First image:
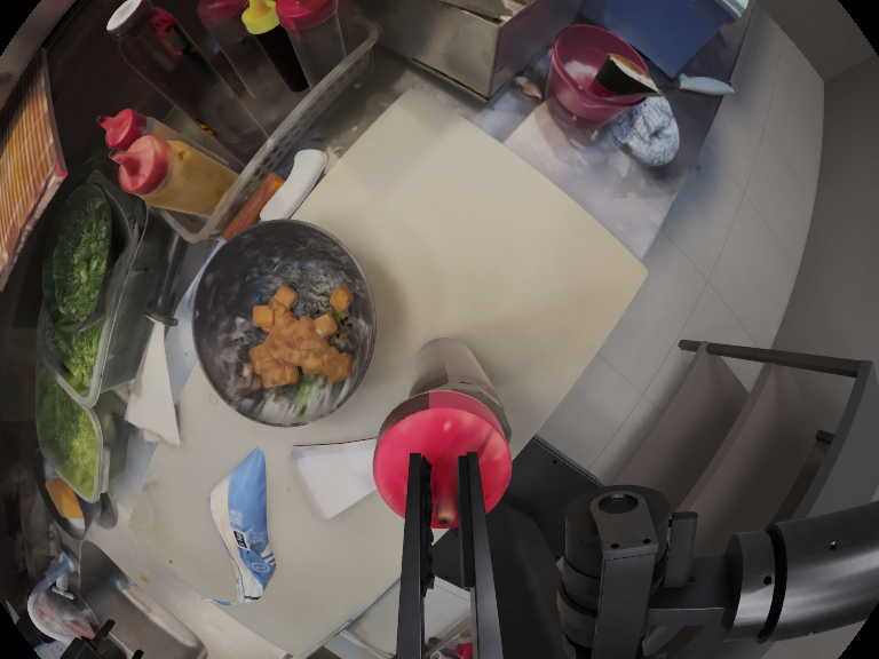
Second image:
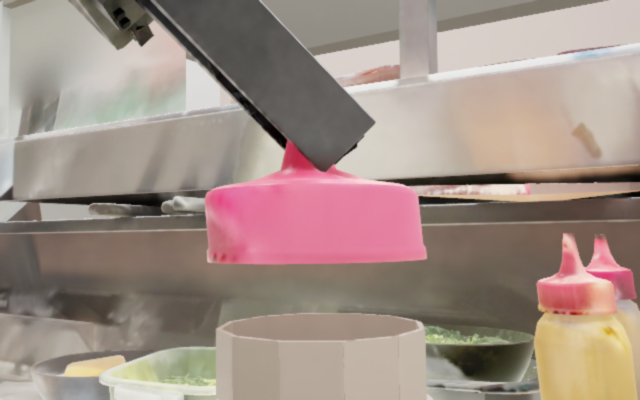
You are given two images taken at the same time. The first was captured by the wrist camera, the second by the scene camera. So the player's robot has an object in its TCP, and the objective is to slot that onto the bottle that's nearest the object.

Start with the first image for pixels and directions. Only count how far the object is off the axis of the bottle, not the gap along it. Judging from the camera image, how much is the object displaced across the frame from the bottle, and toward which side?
10 mm toward the left
